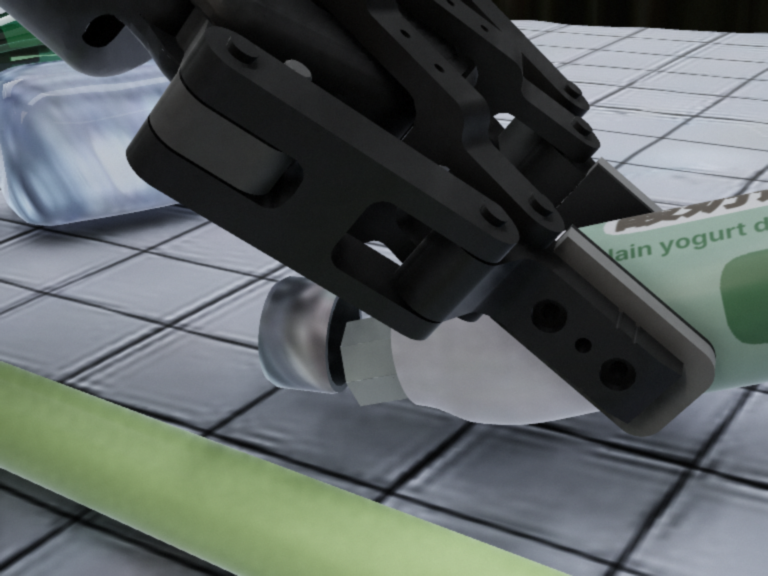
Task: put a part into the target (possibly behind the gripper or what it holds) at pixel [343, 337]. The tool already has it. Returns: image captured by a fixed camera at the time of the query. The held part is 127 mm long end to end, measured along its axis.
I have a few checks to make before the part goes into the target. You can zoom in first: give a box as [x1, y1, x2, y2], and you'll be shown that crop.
[260, 180, 560, 480]
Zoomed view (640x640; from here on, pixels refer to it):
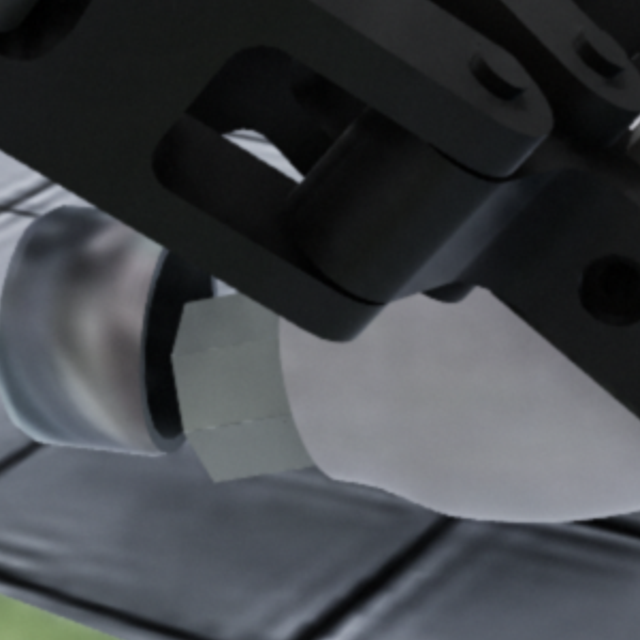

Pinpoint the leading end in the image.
(213, 391)

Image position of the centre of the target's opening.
(178, 336)

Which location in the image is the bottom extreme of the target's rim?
(167, 440)

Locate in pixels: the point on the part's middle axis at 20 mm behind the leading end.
(392, 358)

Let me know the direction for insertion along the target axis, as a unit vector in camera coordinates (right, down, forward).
[-0.96, -0.08, 0.27]

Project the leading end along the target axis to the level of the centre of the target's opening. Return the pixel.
(179, 387)

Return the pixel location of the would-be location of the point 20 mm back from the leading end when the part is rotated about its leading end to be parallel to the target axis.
(400, 411)

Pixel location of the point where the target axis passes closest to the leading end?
(213, 339)

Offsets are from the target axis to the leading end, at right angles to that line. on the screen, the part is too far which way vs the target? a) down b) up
a

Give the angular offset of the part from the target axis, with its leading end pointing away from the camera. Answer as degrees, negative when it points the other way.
7

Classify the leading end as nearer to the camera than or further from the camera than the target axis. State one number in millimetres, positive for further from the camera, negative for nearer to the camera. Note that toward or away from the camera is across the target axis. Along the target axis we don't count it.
2.0

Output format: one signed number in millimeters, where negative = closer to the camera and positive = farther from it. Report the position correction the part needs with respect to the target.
-2.0

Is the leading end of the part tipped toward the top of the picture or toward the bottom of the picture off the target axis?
Down

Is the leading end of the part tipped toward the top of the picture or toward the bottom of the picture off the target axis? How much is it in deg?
15° down
